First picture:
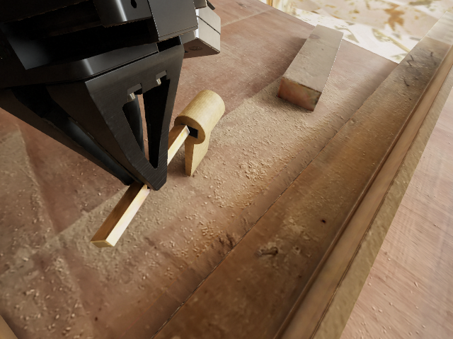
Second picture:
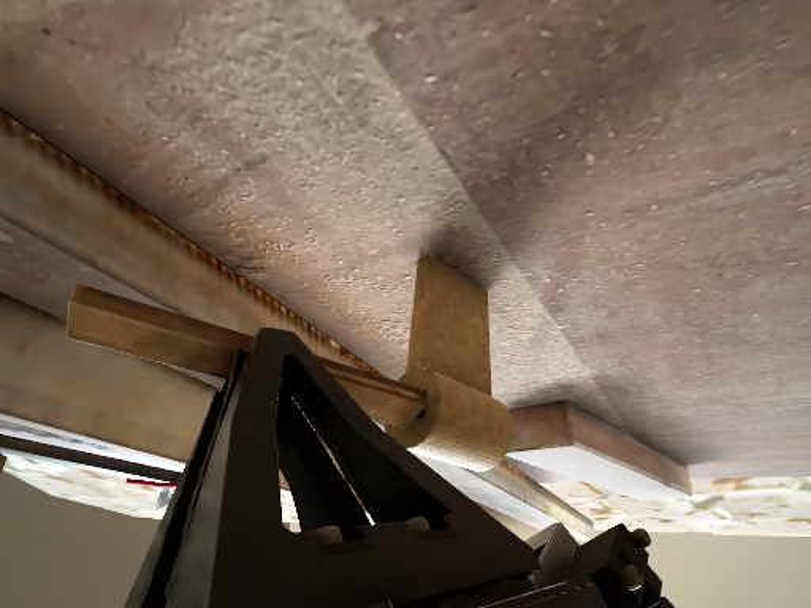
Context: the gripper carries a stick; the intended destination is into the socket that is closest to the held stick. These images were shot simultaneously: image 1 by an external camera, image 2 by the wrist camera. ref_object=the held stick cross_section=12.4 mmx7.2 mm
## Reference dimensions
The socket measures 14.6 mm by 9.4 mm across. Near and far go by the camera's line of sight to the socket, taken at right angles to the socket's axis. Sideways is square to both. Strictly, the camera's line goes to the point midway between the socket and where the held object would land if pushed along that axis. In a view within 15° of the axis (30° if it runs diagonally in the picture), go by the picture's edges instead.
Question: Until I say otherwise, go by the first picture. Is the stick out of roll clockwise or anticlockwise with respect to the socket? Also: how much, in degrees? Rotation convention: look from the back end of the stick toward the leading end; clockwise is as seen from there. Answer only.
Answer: 29.2 degrees anticlockwise
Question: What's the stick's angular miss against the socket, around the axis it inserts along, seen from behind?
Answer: 29.2 degrees counterclockwise
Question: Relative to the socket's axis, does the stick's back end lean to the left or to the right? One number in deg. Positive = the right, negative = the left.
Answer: 3.5
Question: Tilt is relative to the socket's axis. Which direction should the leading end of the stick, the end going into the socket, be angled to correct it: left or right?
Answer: right
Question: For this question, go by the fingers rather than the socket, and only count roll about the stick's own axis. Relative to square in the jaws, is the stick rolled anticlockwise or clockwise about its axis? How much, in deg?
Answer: 5.5 degrees anticlockwise
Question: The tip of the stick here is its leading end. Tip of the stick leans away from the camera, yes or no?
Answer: Yes
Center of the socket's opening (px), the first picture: (189, 130)
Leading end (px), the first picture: (182, 128)
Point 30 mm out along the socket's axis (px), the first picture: (169, 156)
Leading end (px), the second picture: (414, 408)
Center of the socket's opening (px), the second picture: (410, 406)
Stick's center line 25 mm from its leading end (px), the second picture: (350, 390)
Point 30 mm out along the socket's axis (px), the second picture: (340, 381)
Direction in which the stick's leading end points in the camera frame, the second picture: [0.78, 0.34, 0.53]
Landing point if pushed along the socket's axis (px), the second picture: (420, 410)
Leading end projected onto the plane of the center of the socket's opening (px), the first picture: (183, 126)
